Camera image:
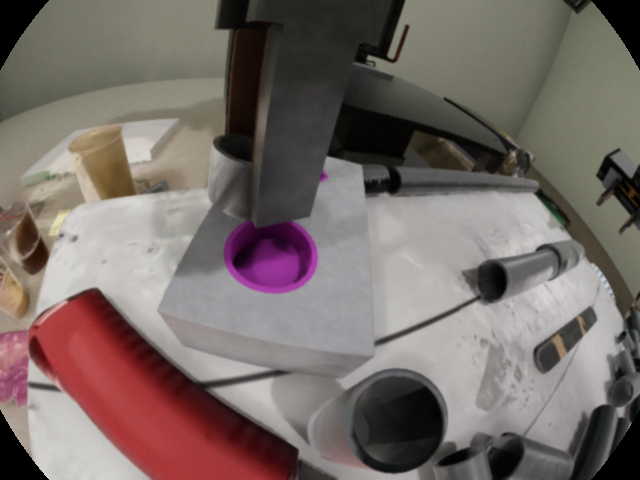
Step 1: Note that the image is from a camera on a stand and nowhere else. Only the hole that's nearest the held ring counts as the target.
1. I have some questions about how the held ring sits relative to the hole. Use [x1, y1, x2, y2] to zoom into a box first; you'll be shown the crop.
[120, 130, 330, 340]
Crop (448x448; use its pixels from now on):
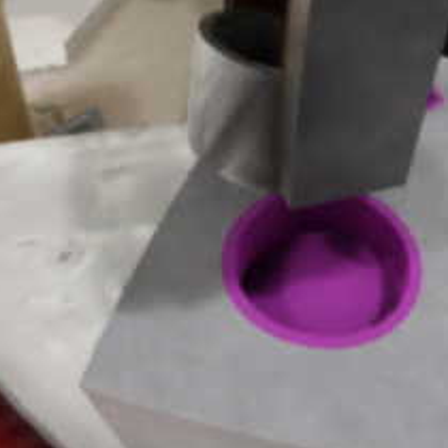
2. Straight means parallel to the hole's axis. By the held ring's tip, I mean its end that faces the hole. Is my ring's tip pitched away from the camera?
No.
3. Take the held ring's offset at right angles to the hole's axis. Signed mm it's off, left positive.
10.2 mm
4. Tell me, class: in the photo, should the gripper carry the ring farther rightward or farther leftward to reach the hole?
It should carry it farther rightward.
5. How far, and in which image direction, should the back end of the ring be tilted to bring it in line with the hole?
10° to the left
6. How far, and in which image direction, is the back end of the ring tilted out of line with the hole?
10° to the right
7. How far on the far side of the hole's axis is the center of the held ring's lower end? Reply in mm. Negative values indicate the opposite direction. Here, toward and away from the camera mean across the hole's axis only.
+10.8
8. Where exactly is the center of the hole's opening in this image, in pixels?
(325, 255)
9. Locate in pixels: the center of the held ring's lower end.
(266, 145)
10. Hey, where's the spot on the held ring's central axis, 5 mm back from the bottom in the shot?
(273, 116)
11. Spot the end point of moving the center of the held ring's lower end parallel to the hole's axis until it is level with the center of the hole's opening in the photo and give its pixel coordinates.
(265, 203)
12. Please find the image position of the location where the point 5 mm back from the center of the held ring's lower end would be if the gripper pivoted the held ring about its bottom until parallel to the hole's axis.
(267, 118)
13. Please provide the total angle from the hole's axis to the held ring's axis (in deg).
13°
